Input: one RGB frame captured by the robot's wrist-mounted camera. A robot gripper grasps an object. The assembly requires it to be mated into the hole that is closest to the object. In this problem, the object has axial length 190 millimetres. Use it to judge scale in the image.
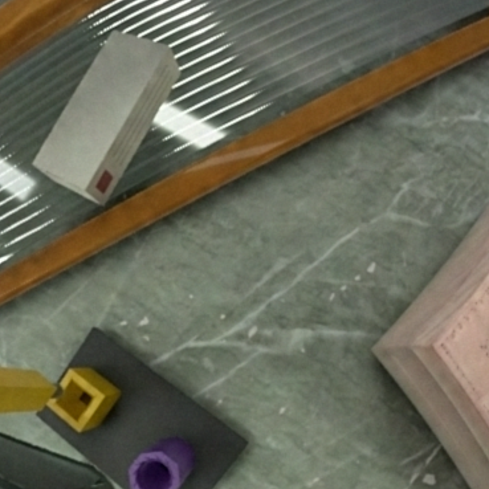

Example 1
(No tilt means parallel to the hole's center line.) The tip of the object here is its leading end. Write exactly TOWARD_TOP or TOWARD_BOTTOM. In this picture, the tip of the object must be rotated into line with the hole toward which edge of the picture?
TOWARD_TOP
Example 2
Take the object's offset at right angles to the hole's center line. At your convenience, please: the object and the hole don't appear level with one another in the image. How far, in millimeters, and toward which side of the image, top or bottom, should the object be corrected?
Toward the bottom, 6.5 mm
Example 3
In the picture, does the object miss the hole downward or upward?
It misses upward in the picture.
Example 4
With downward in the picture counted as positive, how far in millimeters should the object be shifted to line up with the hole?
+6.5 mm
